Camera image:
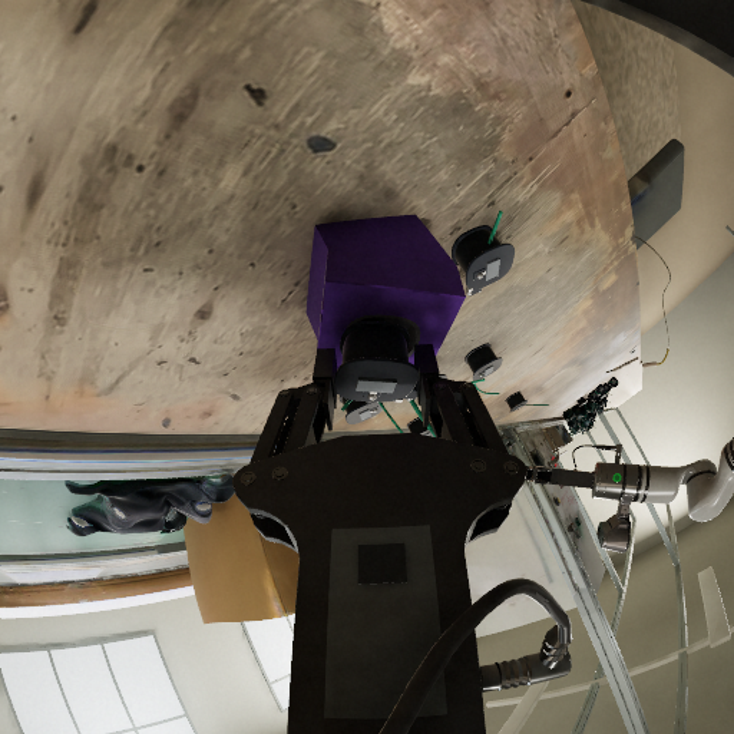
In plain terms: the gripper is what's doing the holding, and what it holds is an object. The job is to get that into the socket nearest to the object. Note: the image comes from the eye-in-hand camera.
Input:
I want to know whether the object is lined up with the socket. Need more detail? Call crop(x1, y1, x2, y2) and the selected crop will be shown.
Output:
crop(270, 280, 450, 460)
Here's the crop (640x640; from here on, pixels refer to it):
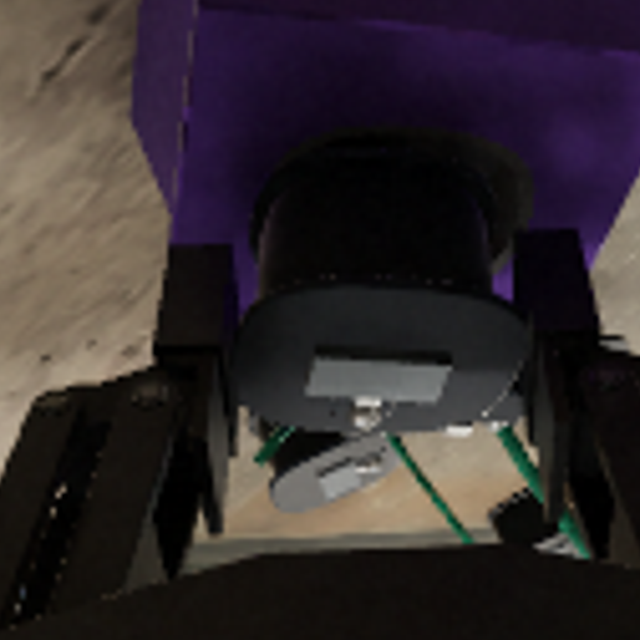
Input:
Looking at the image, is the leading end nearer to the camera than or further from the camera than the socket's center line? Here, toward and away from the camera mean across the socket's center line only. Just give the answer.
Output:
Nearer
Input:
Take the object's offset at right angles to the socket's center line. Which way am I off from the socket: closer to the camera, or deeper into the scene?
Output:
Closer to the camera.
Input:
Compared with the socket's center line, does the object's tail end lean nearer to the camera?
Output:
No
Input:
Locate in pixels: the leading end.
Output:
[371, 222]
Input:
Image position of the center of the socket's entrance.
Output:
[395, 219]
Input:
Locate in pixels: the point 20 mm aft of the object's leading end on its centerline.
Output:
[376, 357]
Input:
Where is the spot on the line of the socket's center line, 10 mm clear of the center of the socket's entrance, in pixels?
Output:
[399, 280]
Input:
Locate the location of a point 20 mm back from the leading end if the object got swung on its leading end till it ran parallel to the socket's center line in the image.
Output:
[377, 352]
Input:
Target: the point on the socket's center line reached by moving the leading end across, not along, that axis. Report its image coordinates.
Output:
[396, 231]
